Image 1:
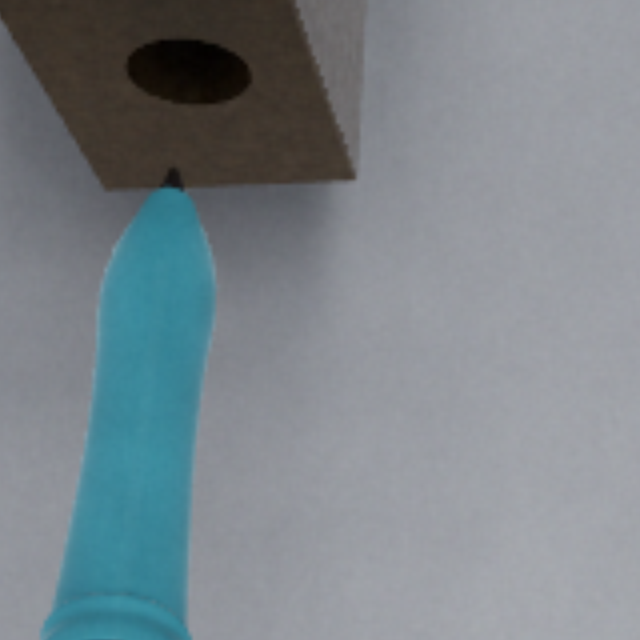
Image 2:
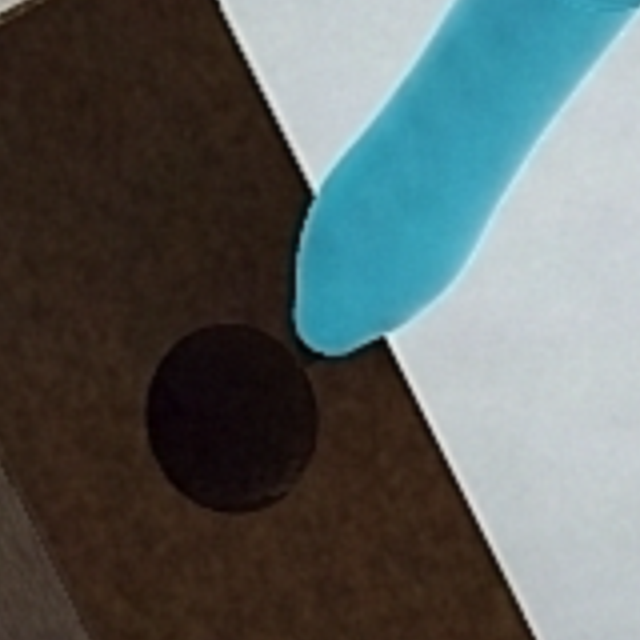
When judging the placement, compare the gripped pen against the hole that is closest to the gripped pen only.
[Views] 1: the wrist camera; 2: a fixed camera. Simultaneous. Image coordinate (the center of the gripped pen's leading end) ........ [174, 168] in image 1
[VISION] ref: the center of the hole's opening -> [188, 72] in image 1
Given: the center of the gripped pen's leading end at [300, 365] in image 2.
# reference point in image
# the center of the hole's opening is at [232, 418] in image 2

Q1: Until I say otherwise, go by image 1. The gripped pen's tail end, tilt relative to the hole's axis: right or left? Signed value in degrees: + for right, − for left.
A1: -1

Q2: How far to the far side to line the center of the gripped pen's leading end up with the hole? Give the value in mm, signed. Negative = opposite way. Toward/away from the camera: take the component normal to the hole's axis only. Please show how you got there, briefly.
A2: Image 1: leading end at [174, 168], hole at [188, 72]
Image 2: leading end at [300, 365], hole at [232, 418]
Let g be the gap along the axis, d the offset away from image 1's camera, and s the offset to the right in image 1
s ≈ -0.5 mm
In image 1 it looks 8.2 mm out along the axis: 0.86 g + 0.51 d = 8.2
In image 2 it looks -2.1 mm across the axis (down is positive): 1.0 d + 0.03 s = -2.1
Solving: g = 10.8 mm, d = -2.1 mm
=> 2.1

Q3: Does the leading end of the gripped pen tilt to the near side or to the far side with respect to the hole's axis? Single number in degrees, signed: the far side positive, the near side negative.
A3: 23
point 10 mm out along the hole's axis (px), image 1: [179, 171]
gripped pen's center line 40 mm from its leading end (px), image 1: [131, 518]
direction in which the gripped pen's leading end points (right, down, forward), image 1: [0.01, -0.71, 0.70]
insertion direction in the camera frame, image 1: [0.04, -0.93, 0.37]
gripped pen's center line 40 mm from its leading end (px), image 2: [526, 28]
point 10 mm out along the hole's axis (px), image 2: [307, 401]
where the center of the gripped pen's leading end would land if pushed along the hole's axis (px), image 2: [218, 384]
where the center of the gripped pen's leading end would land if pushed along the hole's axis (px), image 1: [184, 60]
